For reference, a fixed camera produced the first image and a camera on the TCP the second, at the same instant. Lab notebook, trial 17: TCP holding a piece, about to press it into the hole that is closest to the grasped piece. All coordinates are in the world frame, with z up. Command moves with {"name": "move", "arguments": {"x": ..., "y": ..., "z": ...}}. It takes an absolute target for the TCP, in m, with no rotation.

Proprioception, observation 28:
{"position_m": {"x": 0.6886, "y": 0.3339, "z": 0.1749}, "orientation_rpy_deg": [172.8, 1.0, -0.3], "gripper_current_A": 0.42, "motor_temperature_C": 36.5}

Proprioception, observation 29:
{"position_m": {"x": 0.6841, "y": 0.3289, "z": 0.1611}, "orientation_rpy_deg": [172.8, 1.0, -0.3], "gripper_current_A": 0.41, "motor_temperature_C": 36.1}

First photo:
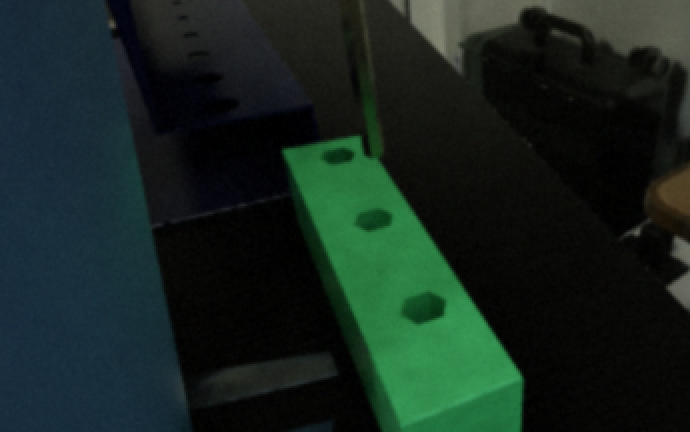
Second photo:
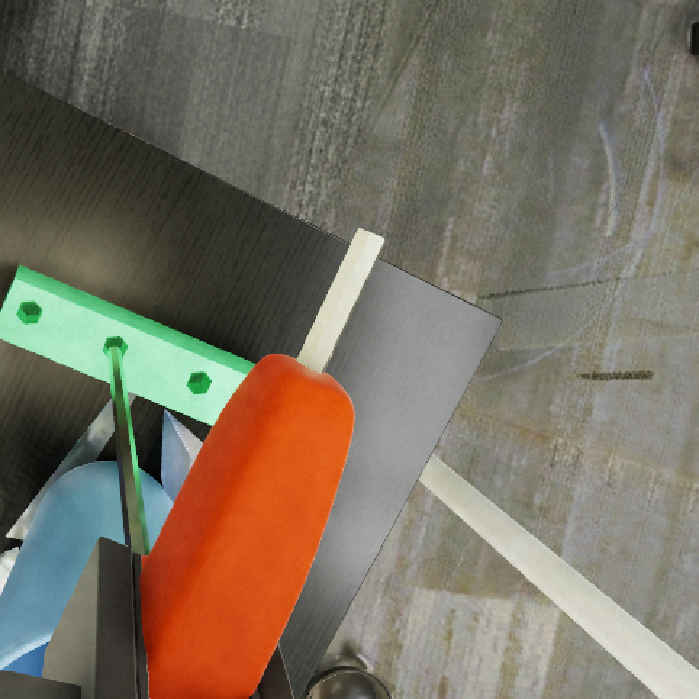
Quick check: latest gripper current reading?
0.41 A
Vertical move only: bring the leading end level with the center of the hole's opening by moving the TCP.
{"name": "move", "arguments": {"x": 0.6841, "y": 0.3289, "z": 0.1460}}
